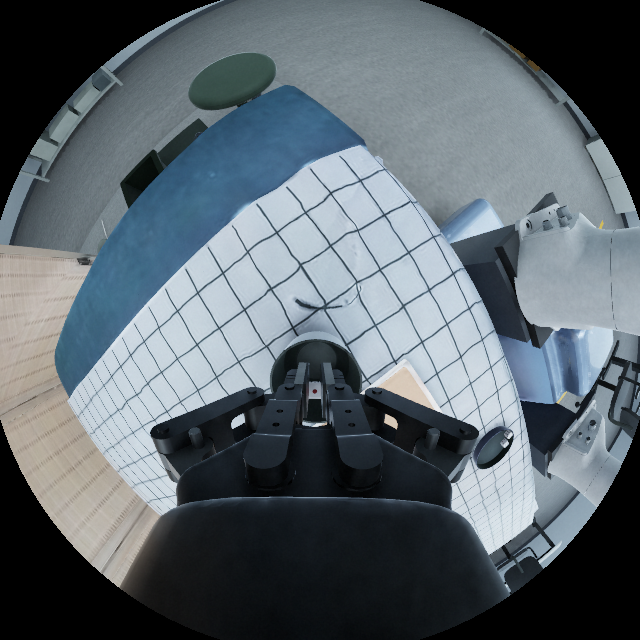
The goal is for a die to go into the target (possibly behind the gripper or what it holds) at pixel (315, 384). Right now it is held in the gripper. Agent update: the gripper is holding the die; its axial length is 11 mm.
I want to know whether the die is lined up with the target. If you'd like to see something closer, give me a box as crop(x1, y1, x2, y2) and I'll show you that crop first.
crop(260, 310, 430, 480)
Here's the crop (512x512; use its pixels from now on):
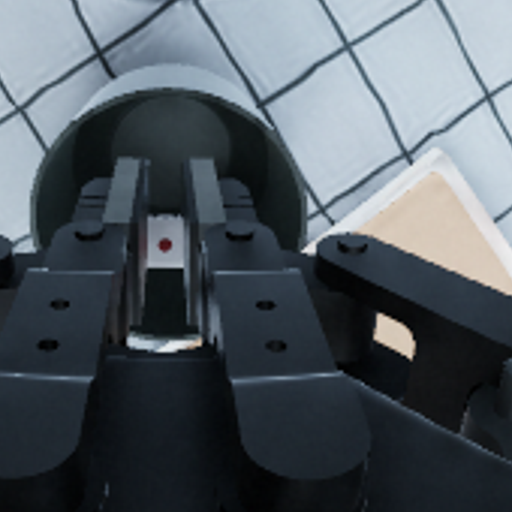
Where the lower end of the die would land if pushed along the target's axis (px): (166, 209)
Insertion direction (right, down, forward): [0.00, -0.13, 0.99]
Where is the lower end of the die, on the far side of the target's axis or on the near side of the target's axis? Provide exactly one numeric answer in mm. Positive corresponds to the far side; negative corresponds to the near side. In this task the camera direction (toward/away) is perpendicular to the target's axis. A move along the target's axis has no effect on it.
-4
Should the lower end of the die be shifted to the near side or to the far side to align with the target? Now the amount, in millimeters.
Far side, 4 mm
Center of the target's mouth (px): (168, 224)
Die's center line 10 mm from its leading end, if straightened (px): (164, 255)
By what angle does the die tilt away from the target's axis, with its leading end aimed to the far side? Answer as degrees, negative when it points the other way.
15
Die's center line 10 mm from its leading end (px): (165, 244)
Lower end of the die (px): (165, 237)
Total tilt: 15 degrees
